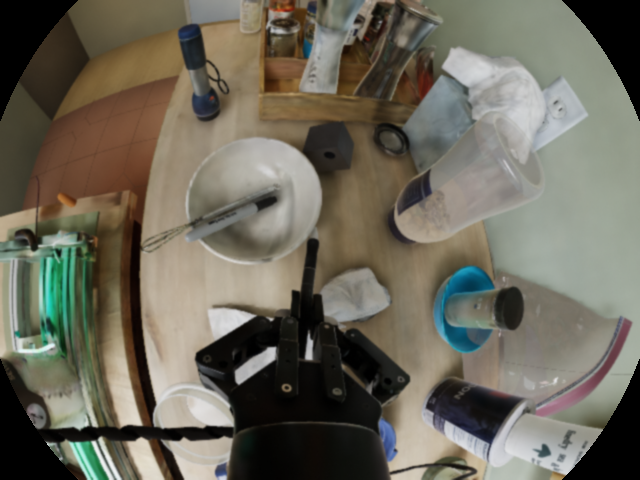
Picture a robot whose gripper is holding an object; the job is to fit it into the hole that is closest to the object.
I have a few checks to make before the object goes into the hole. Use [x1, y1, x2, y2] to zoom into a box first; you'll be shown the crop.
[260, 110, 430, 280]
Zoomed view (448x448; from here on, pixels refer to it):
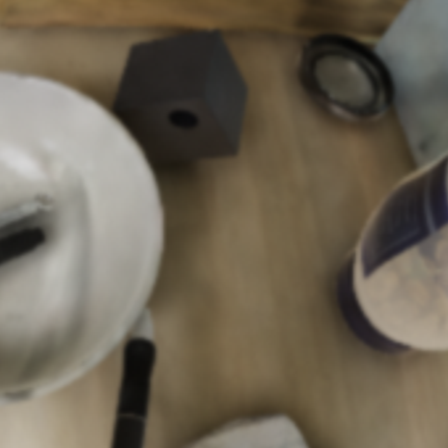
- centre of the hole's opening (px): [183, 119]
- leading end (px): [145, 309]
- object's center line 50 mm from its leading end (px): [129, 434]
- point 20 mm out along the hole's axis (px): [175, 155]
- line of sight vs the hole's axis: 53.3°
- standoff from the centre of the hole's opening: 92.9 mm
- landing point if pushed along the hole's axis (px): [187, 114]
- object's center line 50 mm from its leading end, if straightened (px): [118, 439]
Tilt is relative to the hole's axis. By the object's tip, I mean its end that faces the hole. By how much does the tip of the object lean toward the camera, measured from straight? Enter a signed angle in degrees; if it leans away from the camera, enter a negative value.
-12.5°
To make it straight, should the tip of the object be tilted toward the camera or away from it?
The tip should be tilted 12.5° toward the camera.
